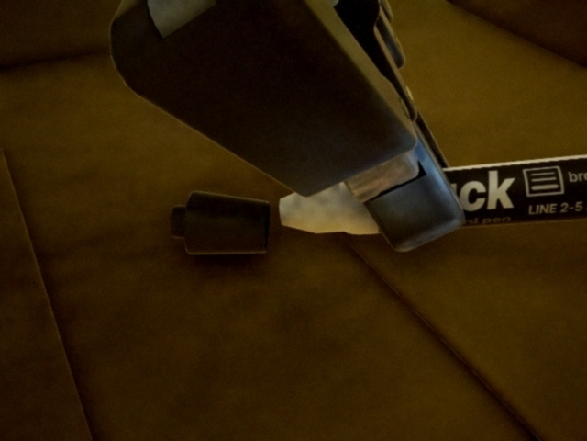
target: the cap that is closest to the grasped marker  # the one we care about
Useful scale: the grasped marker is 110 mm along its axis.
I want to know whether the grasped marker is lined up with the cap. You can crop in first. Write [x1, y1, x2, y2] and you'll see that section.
[250, 120, 380, 250]
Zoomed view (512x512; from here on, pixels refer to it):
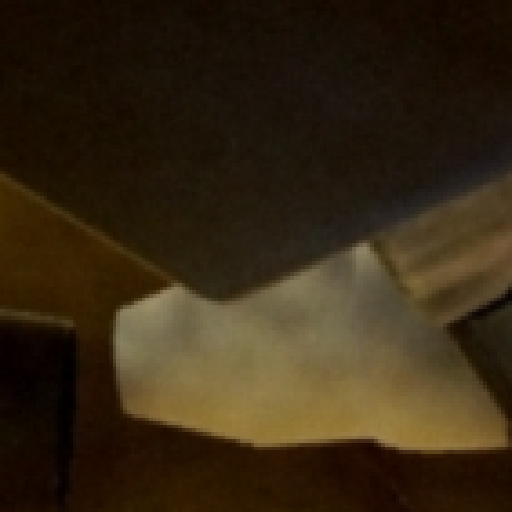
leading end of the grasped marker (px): (124, 361)
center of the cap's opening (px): (63, 421)
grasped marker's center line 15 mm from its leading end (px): (319, 346)
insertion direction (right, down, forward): [-1.00, -0.06, 0.03]
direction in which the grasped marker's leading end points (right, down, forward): [-0.99, 0.08, 0.15]
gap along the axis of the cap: 4.2 mm
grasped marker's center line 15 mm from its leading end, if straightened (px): (320, 373)
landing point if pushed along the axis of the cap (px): (70, 358)
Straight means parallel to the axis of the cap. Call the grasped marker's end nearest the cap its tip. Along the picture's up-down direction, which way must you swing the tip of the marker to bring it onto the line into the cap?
Upward
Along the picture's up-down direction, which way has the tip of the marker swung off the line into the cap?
Downward
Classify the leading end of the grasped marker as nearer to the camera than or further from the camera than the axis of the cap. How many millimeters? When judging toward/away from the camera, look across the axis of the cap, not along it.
Can't tell exactly from this view: probably between 9.0 mm nearer and 6.0 mm further. I'd look again from closer, or from another side.
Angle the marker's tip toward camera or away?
toward
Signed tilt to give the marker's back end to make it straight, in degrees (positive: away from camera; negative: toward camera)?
+7°
